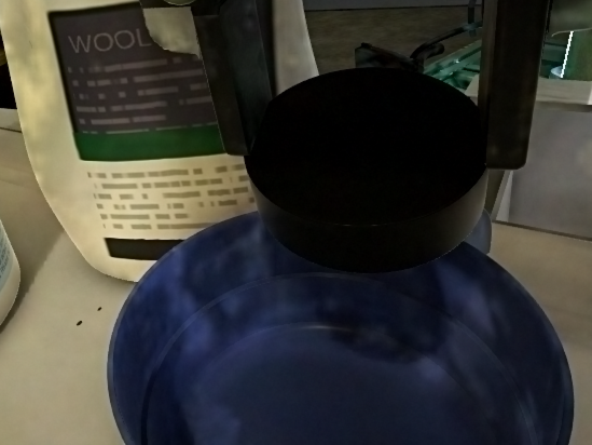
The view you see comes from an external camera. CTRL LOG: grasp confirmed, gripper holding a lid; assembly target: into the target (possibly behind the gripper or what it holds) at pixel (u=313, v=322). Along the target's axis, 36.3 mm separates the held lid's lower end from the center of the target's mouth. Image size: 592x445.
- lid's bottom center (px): (361, 182)
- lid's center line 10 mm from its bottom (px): (359, 150)
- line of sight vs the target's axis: 44°
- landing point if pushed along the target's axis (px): (366, 303)
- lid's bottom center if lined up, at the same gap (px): (301, 201)
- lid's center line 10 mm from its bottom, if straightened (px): (360, 143)
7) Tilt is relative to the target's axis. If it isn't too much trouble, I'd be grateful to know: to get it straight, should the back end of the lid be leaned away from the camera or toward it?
Away
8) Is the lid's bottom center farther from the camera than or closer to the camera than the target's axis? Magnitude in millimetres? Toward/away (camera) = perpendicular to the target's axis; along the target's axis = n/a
farther, 7 mm
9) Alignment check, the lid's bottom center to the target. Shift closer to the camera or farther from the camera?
closer
